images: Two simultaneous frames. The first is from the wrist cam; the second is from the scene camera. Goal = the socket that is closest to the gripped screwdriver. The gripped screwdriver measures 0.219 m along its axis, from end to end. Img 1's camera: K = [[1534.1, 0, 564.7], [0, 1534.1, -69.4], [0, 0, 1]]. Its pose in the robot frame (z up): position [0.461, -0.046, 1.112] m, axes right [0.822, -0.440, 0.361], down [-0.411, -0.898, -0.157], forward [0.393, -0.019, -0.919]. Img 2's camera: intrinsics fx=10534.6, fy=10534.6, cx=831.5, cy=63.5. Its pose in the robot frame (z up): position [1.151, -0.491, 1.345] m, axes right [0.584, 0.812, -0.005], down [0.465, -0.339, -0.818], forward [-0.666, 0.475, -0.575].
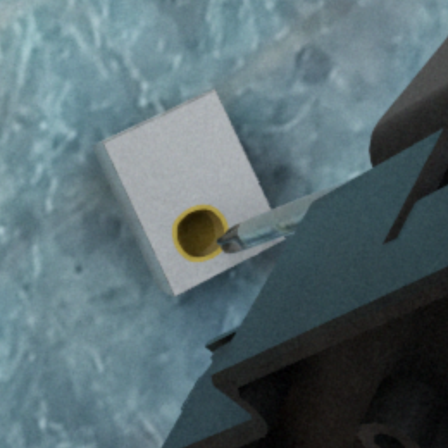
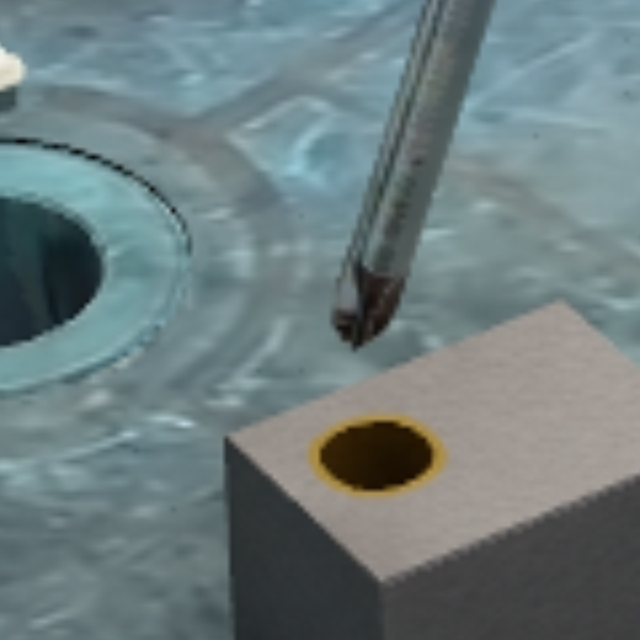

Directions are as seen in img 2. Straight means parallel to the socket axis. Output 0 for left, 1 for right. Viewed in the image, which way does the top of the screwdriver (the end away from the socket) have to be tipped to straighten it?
0

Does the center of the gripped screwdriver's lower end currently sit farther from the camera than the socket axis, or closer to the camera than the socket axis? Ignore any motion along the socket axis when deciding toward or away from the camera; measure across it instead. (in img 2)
Closer

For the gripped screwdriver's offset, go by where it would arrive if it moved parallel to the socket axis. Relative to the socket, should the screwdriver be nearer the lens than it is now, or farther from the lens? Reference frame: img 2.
Farther

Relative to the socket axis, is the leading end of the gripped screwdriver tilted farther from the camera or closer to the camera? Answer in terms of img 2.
Farther

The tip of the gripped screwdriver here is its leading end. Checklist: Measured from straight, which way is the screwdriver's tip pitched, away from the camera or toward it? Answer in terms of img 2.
The tip is pitched 16° away from the camera.

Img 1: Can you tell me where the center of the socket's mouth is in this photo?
[200, 233]

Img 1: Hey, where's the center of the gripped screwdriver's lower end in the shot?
[221, 244]

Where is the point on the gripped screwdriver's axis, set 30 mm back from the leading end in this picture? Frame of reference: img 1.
[288, 218]

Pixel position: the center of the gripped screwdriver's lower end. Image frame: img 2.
[353, 342]

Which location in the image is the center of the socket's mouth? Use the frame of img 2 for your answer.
[377, 455]

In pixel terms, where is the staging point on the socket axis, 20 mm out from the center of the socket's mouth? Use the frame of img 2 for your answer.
[370, 279]

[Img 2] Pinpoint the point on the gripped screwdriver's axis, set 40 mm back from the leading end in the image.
[438, 69]

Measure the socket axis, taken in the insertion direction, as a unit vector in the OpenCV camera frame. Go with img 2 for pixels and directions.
[0.00, 0.82, 0.58]

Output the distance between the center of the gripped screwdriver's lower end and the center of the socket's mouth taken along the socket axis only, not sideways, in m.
0.015 m

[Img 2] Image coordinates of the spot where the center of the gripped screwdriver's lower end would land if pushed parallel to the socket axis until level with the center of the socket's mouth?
[358, 473]

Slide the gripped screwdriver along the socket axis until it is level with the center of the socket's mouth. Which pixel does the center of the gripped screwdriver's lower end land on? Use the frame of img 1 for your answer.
[211, 242]

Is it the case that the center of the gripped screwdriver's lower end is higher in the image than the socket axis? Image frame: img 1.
No

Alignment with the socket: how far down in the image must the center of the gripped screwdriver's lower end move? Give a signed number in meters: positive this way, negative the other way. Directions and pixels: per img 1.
-0.002
